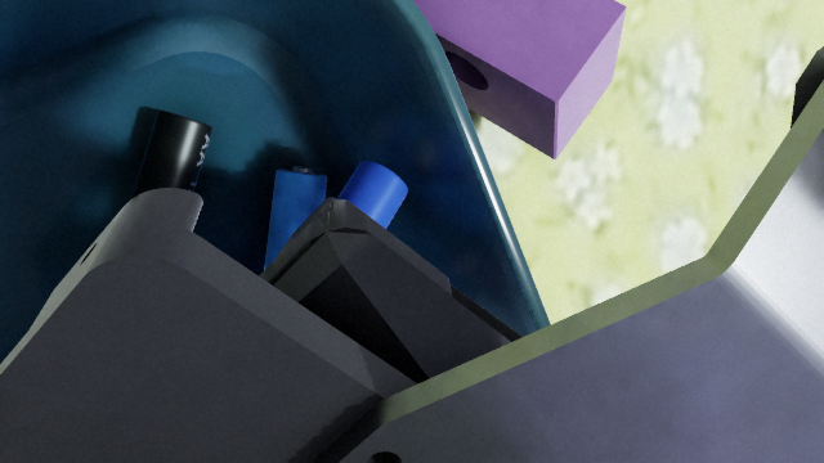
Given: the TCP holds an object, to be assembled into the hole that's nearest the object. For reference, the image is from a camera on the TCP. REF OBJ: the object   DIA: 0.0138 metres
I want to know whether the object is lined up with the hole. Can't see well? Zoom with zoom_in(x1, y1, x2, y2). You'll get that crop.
zoom_in(350, 0, 570, 220)
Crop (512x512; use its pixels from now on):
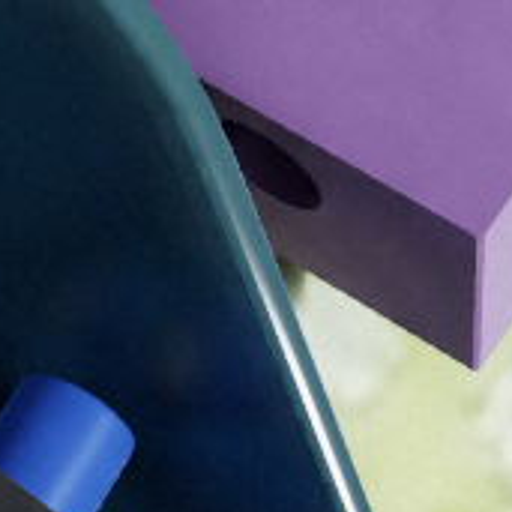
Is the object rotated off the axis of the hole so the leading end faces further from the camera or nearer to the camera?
further
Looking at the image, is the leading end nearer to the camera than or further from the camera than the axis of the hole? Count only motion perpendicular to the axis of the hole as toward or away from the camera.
nearer
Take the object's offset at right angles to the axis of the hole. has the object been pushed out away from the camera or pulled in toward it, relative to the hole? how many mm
pulled in toward the camera, 2.1 mm
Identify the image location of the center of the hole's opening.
(265,165)
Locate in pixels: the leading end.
(86,401)
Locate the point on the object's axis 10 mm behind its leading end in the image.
(38,477)
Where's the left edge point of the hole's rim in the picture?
(210,123)
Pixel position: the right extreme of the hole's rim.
(320,207)
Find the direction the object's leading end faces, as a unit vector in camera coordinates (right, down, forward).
[0.48, -0.82, 0.30]
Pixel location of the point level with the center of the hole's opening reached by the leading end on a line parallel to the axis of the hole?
(267,158)
